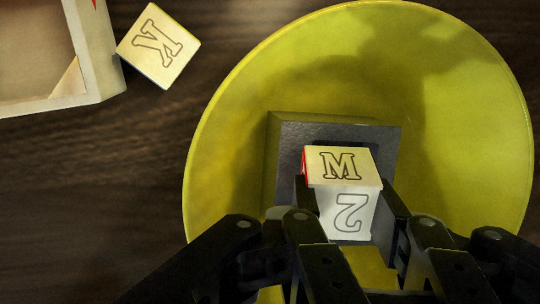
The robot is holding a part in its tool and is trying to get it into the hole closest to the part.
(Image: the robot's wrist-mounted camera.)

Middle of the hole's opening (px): (342, 174)
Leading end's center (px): (332, 172)
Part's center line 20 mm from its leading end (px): (338, 197)
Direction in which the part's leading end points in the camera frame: [0.02, -0.51, 0.86]
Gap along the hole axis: 12.9 mm
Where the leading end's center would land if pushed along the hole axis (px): (323, 165)
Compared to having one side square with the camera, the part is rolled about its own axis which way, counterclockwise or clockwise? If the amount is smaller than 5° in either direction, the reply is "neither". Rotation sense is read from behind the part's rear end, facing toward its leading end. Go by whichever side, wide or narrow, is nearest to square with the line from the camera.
Clockwise
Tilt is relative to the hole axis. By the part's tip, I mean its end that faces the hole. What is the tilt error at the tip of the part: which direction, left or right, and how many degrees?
Right, 12°
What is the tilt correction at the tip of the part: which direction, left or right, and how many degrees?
Left, 12°
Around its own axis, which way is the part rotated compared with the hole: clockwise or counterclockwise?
Counterclockwise
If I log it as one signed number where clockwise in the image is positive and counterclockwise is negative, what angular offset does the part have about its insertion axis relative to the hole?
-5°
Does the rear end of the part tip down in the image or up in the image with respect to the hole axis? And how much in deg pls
17° down
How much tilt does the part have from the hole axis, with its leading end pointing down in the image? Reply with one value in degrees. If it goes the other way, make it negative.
-17
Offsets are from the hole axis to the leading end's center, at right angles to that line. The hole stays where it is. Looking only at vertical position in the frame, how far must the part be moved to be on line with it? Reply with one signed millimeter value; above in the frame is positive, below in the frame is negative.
-5.6 mm
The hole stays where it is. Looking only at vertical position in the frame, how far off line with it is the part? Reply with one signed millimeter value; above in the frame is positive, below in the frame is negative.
+5.6 mm
